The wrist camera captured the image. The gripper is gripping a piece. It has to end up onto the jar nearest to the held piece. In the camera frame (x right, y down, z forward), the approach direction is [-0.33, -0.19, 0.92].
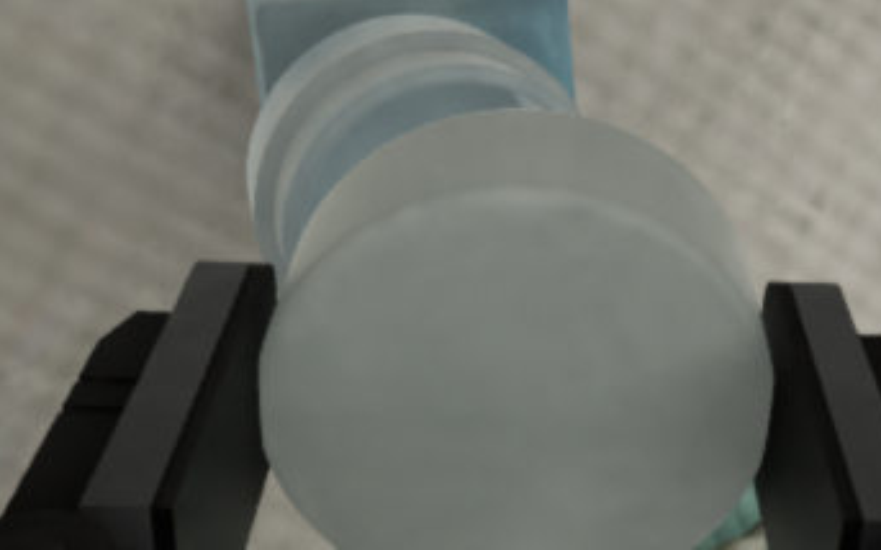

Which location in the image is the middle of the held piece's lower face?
(523,314)
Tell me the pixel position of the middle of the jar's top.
(457,232)
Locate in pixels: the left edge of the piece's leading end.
(289,304)
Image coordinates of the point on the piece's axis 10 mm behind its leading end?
(520,368)
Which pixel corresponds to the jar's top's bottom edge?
(462,393)
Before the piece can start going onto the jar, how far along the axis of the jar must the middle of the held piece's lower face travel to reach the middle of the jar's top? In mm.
34 mm
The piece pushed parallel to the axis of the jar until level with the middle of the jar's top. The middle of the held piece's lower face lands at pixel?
(462,233)
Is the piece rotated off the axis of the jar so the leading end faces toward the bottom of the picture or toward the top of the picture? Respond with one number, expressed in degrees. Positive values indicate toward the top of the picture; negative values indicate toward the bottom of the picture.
15
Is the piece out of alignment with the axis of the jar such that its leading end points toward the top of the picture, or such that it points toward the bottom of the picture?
Up
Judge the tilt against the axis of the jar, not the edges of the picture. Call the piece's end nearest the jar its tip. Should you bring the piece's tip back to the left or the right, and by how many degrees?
The left, 15°
